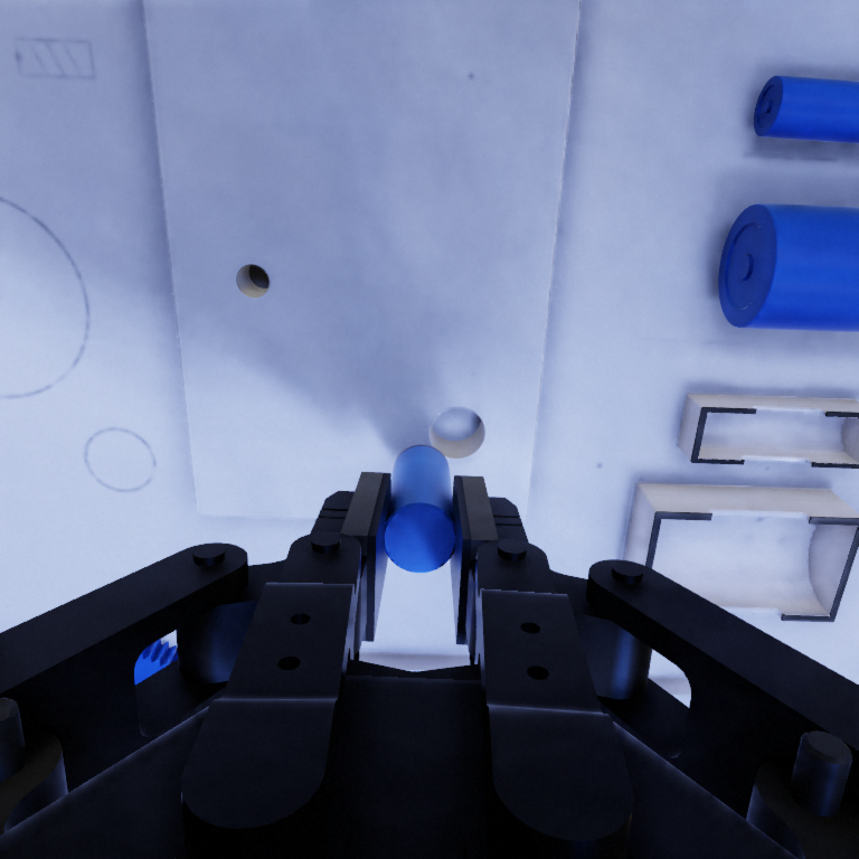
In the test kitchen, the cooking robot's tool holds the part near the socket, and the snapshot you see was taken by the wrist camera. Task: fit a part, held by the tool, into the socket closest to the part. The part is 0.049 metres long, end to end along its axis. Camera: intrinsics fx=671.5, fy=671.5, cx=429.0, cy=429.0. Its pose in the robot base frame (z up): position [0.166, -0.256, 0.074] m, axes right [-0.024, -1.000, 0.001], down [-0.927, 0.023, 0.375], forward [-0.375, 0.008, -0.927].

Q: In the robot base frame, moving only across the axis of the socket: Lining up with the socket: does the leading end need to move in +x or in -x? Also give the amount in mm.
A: 5.1 mm +x
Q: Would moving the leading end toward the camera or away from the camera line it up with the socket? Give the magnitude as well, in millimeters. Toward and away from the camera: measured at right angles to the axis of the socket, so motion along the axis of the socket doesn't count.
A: 4.9 mm toward
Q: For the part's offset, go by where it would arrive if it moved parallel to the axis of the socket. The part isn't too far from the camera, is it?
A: Yes, it is.
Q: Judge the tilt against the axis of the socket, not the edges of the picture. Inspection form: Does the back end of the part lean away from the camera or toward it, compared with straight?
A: The back end leans 8° toward the camera.
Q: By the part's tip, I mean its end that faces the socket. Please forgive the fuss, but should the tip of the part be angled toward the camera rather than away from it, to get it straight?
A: Yes
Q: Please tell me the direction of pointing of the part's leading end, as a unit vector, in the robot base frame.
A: [-0.15, 0.00, -0.99]
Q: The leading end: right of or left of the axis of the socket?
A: Left
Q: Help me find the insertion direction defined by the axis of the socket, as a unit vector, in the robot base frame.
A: [0.00, 0.00, -1.00]
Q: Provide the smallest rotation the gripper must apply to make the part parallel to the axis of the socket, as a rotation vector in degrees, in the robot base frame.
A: [0, -8, 0]
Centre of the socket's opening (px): (457, 433)
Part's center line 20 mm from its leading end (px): (420, 494)
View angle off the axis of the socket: 22 degrees
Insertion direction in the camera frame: [0.00, -0.37, 0.93]
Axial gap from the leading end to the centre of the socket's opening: 15.5 mm
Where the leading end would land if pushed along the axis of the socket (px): (421, 449)
